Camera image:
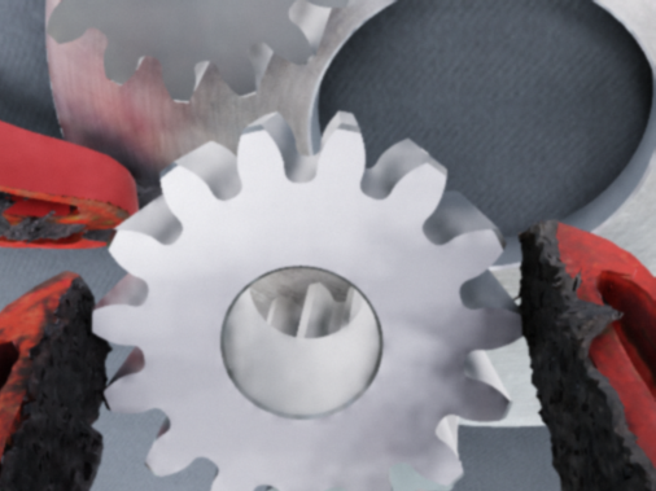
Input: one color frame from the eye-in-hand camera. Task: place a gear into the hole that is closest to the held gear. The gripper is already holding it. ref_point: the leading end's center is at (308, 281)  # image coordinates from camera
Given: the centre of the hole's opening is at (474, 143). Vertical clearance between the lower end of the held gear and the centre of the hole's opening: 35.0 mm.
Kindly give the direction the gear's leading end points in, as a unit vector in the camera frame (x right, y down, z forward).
[0.11, -0.28, 0.95]

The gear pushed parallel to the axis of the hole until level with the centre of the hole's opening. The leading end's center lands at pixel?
(344, 132)

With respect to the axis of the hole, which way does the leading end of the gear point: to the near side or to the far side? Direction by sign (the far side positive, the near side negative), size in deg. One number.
29

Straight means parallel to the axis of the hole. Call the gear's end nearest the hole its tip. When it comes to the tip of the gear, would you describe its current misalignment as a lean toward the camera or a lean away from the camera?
Away

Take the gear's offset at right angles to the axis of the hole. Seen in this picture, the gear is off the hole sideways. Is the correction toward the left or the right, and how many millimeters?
Toward the right, 19.8 mm

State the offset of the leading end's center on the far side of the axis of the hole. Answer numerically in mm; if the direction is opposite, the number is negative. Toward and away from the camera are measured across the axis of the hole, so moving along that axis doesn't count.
0.4

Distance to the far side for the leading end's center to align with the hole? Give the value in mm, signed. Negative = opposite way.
-0.4

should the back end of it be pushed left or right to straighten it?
left

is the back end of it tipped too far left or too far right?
right

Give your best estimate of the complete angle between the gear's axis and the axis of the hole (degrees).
29 degrees
